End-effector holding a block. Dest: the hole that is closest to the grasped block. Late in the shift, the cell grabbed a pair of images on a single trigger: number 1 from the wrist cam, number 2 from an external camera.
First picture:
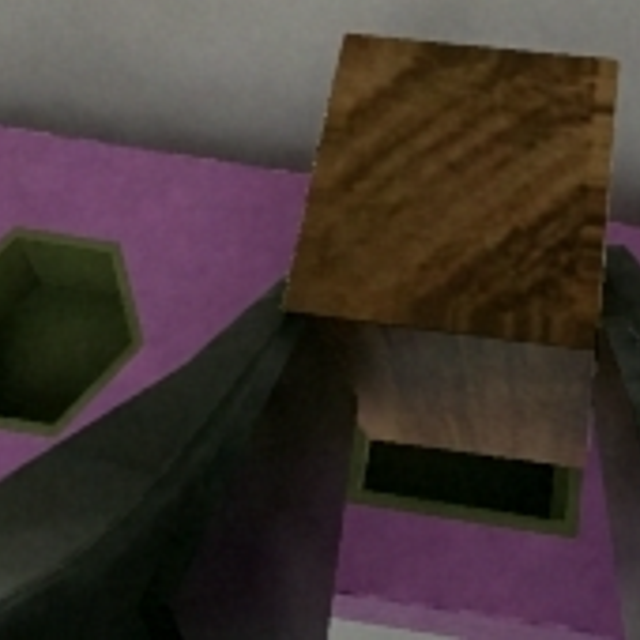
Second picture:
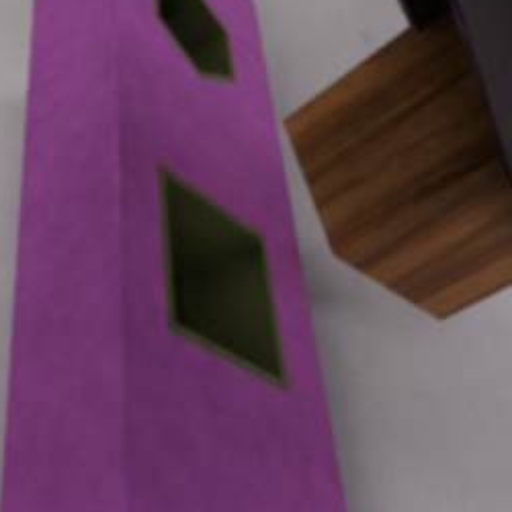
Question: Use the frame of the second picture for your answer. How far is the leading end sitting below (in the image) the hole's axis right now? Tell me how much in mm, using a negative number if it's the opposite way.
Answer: -0.1
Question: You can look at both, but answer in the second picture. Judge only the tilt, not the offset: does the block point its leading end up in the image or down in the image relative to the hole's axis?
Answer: down
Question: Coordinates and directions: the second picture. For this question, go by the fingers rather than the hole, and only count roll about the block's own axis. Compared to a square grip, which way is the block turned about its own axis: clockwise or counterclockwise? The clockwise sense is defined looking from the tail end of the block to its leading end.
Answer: clockwise
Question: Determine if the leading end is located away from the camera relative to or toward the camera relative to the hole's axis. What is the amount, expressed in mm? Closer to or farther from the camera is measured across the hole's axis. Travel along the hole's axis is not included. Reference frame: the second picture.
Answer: away, 0.4 mm
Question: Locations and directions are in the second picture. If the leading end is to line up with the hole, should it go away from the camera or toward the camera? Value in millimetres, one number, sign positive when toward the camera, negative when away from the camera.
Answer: +0.4
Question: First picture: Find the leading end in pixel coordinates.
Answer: (490, 338)
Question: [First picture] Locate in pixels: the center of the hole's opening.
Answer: (475, 397)
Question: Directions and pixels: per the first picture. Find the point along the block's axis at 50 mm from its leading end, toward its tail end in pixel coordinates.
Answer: (465, 208)
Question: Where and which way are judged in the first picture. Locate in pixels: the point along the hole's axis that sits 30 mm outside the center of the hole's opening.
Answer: (494, 333)
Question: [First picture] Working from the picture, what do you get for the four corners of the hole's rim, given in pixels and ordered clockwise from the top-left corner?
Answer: (394, 284), (581, 313), (565, 522), (358, 489)
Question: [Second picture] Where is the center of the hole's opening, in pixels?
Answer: (222, 276)
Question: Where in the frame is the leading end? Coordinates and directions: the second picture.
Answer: (358, 219)
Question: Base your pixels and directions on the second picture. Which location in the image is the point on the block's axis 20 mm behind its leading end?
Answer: (473, 148)
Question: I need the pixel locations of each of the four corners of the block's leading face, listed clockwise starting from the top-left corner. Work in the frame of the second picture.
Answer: (281, 120), (379, 190), (440, 322), (332, 256)
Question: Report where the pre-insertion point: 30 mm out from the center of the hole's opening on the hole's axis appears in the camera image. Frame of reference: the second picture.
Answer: (376, 212)
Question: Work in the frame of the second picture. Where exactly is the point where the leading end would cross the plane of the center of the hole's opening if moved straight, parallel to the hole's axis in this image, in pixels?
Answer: (223, 275)
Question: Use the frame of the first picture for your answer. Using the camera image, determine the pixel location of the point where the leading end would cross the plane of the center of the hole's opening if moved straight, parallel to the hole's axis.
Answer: (473, 394)
